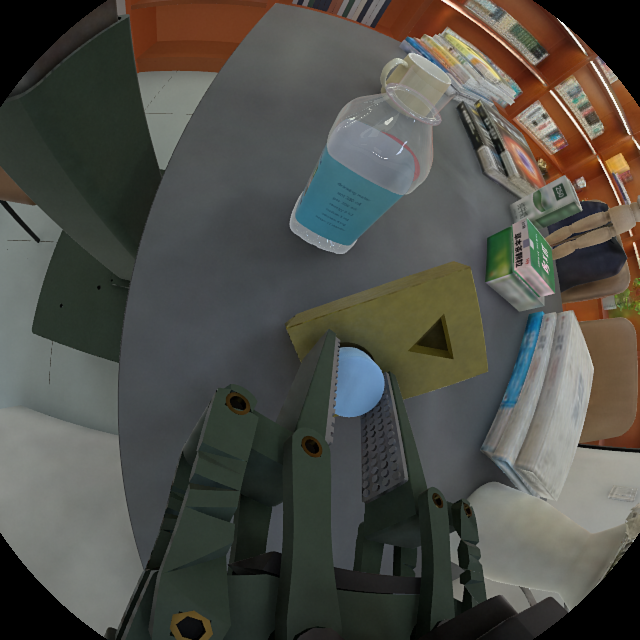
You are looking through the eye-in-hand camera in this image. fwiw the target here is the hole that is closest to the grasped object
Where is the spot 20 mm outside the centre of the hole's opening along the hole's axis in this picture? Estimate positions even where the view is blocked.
x=343, y=388
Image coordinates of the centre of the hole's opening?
x=346, y=369
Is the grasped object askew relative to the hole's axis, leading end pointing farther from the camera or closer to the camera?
Farther
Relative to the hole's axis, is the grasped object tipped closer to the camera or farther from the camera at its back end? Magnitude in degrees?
Closer, 13 deg
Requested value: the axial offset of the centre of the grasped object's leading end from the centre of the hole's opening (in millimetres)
7.4 mm
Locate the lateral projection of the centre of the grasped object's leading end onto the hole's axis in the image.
x=345, y=375
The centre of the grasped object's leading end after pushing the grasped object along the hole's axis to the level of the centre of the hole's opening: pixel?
x=346, y=369
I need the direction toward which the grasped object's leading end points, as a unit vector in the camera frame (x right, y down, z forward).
[-0.11, -0.12, 0.99]
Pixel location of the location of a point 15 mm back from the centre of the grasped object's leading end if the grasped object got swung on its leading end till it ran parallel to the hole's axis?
x=343, y=391
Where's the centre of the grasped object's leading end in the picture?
x=345, y=375
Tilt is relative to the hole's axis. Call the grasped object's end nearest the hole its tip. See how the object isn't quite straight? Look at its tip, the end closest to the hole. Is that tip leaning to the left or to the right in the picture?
Left
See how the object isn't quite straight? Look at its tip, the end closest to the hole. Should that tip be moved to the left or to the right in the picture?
Right
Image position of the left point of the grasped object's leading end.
x=316, y=373
